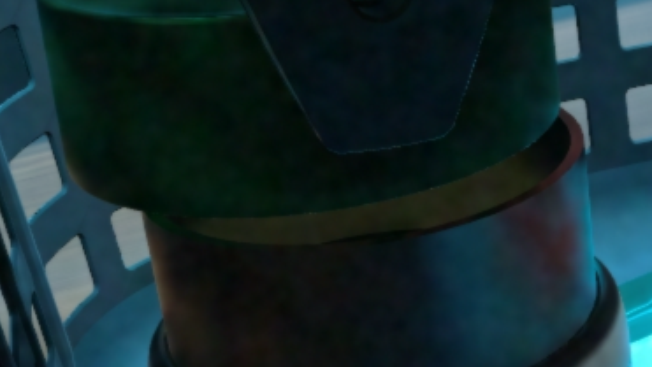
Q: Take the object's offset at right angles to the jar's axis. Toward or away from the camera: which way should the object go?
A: Toward the camera

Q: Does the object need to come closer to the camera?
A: Yes.

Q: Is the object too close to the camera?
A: No.

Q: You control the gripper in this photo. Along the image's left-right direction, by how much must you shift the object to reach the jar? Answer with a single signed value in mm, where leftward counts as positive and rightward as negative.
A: -5.5 mm

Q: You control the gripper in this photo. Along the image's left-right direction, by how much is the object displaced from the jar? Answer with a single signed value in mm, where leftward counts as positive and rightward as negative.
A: +5.5 mm

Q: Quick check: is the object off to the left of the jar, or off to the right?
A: It's off to the left.
